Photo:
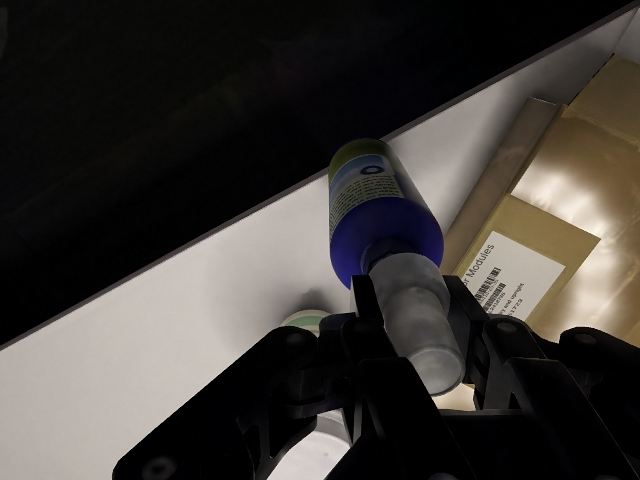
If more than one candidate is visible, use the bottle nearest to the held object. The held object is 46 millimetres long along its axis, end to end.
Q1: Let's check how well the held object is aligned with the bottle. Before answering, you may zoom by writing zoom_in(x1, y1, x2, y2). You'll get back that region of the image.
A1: zoom_in(310, 220, 520, 430)
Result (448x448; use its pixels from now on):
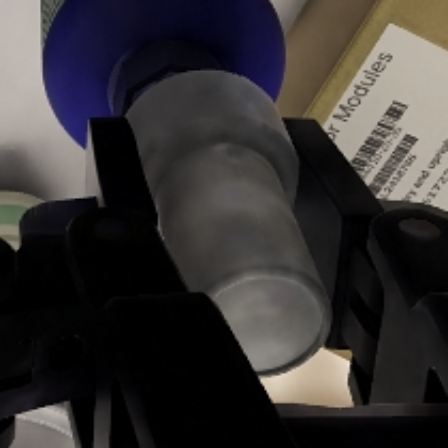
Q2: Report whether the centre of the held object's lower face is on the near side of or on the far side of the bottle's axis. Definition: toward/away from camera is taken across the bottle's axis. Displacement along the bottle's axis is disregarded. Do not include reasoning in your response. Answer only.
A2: near side
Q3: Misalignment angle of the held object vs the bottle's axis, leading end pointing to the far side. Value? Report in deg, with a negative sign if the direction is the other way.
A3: -2
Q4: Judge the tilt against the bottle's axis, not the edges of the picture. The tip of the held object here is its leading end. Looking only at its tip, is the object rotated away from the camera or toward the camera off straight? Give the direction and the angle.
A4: Toward the camera, 2°
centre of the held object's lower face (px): x=199, y=142
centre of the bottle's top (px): x=179, y=120
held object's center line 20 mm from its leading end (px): x=222, y=210
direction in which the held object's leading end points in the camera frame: [-0.01, -0.44, 0.90]
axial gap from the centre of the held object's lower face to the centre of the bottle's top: 12.7 mm
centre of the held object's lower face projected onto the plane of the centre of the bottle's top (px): x=188, y=107
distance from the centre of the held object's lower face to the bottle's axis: 3.0 mm
